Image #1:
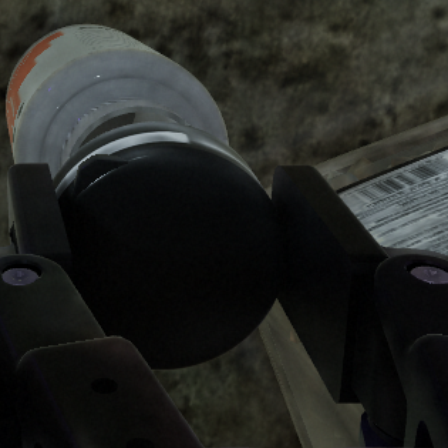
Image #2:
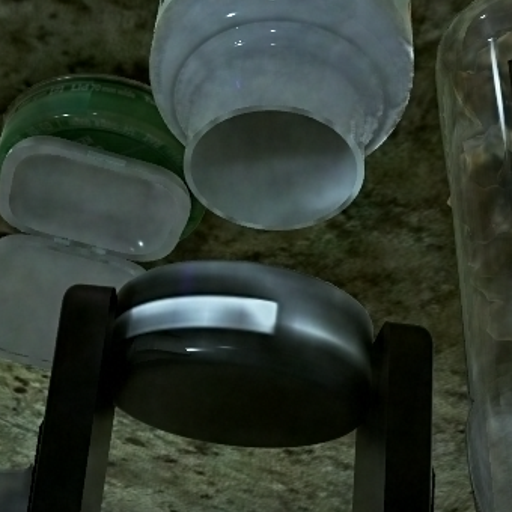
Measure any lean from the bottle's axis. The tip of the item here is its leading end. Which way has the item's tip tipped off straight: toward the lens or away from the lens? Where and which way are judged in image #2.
Toward the lens, by 9°.
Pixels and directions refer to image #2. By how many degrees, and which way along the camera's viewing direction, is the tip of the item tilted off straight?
9° toward the camera
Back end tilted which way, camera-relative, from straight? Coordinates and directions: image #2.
Away from the camera.
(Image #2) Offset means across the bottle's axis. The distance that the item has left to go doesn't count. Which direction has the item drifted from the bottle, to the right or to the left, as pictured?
It has drifted to the left.
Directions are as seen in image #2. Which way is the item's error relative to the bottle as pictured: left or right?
Left
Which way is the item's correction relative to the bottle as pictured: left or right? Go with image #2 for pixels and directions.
Right
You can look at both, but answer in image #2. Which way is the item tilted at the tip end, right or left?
Right
